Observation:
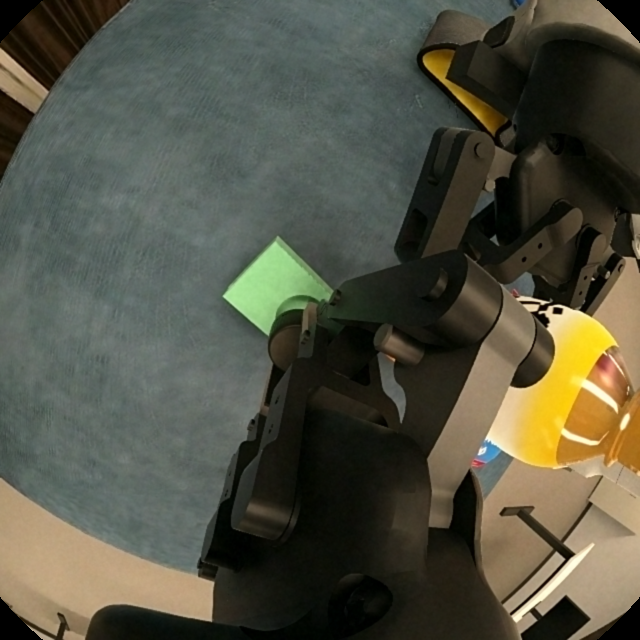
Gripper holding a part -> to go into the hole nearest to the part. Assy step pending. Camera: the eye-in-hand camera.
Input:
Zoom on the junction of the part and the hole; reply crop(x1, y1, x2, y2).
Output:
crop(230, 240, 350, 360)
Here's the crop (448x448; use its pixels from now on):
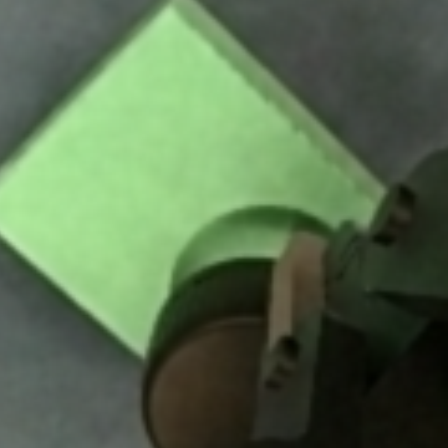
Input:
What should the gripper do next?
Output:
Shift the part 2 mm right and 2 mm away from the camera. Then guide it straight in.
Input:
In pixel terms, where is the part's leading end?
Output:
[254, 351]
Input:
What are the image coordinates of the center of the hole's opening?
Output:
[267, 297]
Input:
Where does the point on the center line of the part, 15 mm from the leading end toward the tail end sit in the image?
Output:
[252, 407]
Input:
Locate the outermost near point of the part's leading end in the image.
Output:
[252, 255]
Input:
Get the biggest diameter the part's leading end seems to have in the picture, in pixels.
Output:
208 px
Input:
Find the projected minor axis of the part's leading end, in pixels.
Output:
182 px
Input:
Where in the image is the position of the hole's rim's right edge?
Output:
[365, 296]
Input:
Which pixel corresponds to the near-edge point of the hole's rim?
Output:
[266, 205]
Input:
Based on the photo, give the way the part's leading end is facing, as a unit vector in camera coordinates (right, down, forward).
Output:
[-0.05, -0.43, 0.90]
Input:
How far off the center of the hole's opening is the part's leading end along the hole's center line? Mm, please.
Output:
21 mm
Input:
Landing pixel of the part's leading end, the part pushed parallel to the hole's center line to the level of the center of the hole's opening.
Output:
[254, 287]
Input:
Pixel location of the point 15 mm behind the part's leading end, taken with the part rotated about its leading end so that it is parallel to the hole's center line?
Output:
[254, 407]
